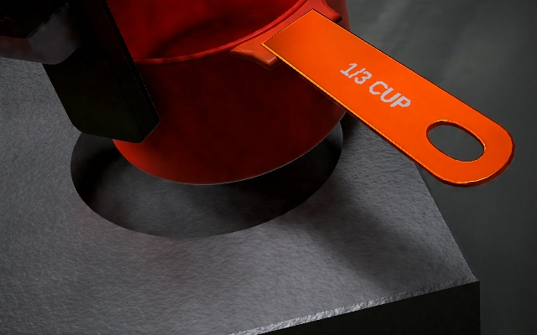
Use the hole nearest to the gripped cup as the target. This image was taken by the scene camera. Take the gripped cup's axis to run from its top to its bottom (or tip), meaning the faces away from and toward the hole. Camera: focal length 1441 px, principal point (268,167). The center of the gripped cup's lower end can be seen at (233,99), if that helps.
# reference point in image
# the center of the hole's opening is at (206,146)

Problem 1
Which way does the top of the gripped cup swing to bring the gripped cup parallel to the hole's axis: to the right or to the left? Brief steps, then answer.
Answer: Bottom at (233,99)
20 mm back along its center line: (213,35)
If it were straight, that would be at (223,29)
The difference has a component of 11.1 px to the left
At about 4.34 px/mm, that's 11.1 / 4.34 = 2.6 mm
Its top leans asin(2.6 / 20) = 7° that way, so its bottom points to the right
So: Right
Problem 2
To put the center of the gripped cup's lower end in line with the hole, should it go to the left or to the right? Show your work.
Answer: Bottom at (233,99), hole at (206,146)
Gap along the axis ≈ 4.2 mm
Pushed straight in, it lands at (235,113)
Its miss has a component of 34.5 px to the right
Scale that way ≈ 4.2 px/mm
Offset = 34.5 / 4.2 = 8.2 mm
So: Left
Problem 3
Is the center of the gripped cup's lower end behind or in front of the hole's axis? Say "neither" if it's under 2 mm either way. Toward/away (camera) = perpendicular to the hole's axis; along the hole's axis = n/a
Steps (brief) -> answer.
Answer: Bottom at (233,99), hole at (206,146)
Gap along the axis ≈ 4.2 mm
Pushed straight in, it lands at (235,113)
Its miss has a component of 28.2 px away from the viewer
Scale that way ≈ 2.5 px/mm
Offset = 28.2 / 2.5 = 11.3 mm
So: Behind
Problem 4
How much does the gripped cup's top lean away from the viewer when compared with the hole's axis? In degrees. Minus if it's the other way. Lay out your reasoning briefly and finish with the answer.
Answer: Bottom at (233,99)
20 mm back along its center line: (213,35)
If it were straight, that would be at (223,29)
The difference has a component of 3.2 px toward the viewer
At about 2.36 px/mm, that's 3.2 / 2.36 = 1.4 mm
Its top leans asin(1.4 / 20) = 4° that way, so its bottom points away from the viewer
So: -4
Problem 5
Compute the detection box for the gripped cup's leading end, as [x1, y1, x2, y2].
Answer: [113, 20, 357, 188]
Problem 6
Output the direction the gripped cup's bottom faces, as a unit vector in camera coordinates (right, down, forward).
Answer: [0.22, 0.71, 0.67]
